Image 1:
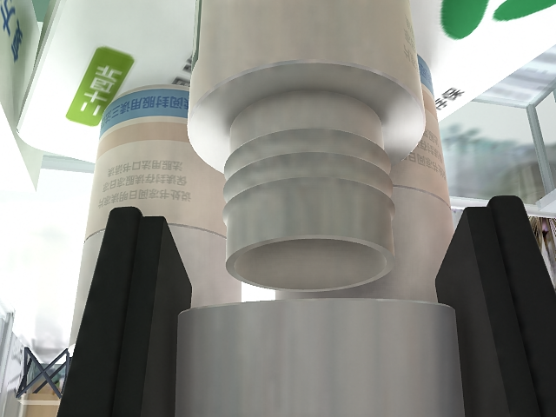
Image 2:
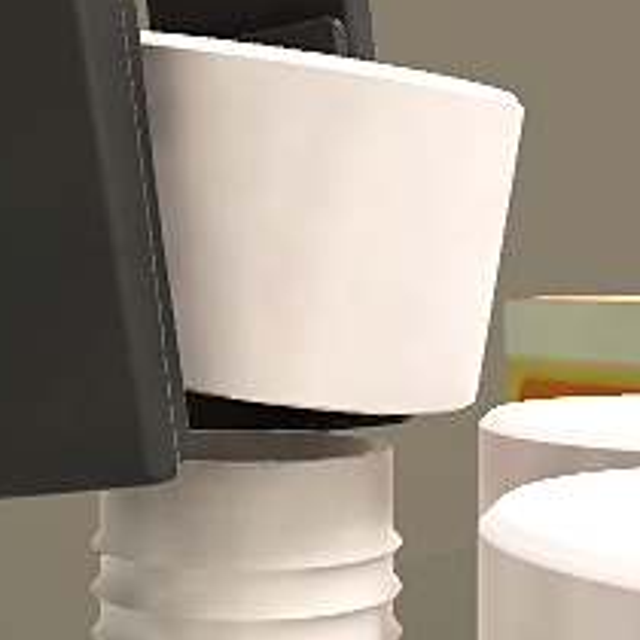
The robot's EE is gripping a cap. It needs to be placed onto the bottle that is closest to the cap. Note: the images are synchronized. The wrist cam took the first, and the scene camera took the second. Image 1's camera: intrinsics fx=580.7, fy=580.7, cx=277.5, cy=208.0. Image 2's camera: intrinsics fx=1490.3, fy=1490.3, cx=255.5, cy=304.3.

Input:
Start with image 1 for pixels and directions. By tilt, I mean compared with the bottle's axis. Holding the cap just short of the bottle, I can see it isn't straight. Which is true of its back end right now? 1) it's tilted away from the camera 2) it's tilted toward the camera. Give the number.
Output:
1

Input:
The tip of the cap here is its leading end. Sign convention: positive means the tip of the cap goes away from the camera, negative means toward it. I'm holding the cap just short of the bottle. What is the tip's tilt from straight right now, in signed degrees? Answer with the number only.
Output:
-10.0

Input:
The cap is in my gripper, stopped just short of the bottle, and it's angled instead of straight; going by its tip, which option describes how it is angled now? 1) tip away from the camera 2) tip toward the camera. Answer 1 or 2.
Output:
2
